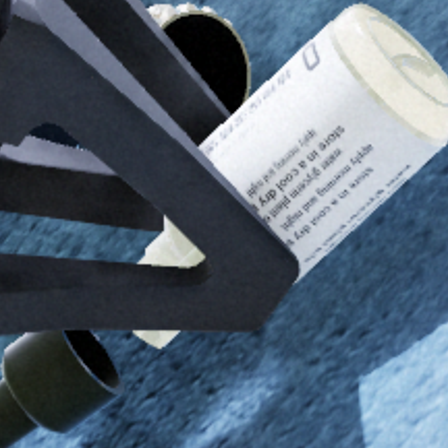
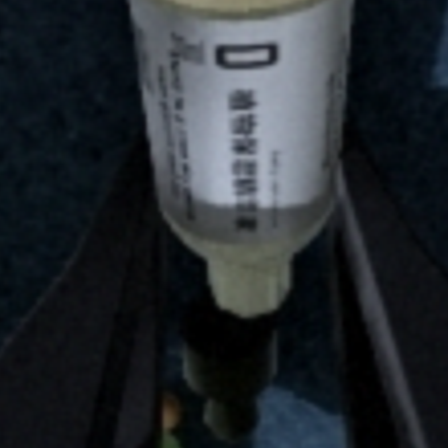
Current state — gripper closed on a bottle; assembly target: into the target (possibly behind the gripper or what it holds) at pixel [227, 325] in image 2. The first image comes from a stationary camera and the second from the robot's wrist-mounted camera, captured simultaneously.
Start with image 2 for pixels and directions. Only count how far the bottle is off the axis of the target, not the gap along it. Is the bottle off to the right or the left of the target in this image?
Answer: The right

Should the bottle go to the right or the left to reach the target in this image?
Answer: The left

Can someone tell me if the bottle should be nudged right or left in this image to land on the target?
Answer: It should be nudged left.

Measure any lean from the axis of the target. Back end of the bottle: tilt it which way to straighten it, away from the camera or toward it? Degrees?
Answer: Away from the camera, 7°

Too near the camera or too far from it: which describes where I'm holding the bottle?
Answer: Too near the camera.

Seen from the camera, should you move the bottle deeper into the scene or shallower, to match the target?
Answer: Deeper

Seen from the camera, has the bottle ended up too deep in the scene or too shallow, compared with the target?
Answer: Too shallow
